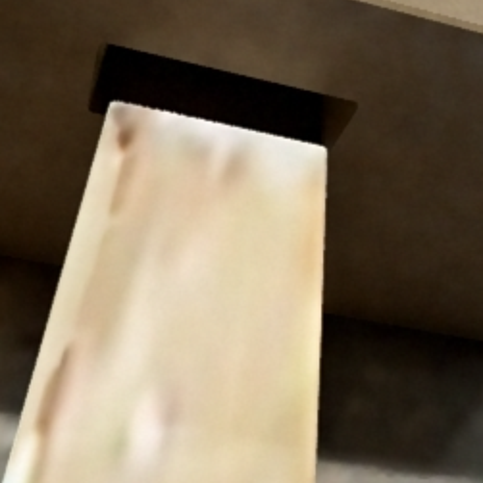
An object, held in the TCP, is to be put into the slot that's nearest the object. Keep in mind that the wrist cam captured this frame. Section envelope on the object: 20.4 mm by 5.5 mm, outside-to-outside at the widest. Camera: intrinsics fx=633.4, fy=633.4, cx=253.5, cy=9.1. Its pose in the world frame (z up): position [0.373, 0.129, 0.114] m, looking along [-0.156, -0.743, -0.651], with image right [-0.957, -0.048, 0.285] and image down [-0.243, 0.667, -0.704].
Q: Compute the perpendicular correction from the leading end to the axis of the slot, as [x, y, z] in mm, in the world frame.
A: [-0.2, 0.0, -0.5]
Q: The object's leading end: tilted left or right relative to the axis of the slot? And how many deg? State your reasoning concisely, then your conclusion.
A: Leading end at (216, 135)
20 mm back along its center line: (178, 377)
If it were straight, that would be at (190, 366)
The difference has a component of 11.0 px left
At about 13.82 px/mm, that's 11.0 / 13.82 = 0.8 mm
Its rear end leans asin(0.8 / 20) = 2° that way, so its leading end points right
Answer: Right, 2 degrees
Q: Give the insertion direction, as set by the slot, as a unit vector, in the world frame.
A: [0.00, -1.00, 0.00]
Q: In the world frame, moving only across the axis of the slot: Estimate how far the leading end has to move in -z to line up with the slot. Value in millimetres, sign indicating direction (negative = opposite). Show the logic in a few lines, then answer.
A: Move right ≈ 0.1 mm, along [-0.98, 0.00, 0.18]
Move away from the camera ≈ 0.5 mm, along [-0.18, 0.00, -0.98]
z: 0.1 × 0.18 + 0.5 × -0.98 = -0.5 mm
Answer: +0.5
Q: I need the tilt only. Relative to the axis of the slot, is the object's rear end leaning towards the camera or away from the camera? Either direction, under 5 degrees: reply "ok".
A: Away
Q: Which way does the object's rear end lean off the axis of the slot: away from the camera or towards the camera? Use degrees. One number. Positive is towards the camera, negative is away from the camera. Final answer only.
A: -10
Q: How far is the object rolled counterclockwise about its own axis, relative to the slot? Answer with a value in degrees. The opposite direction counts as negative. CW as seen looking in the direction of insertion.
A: +1
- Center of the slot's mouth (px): (220, 107)
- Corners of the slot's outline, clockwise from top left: (99, 41), (361, 102), (322, 162), (86, 111)
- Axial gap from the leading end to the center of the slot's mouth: 3.8 mm
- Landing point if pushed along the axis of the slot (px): (219, 103)
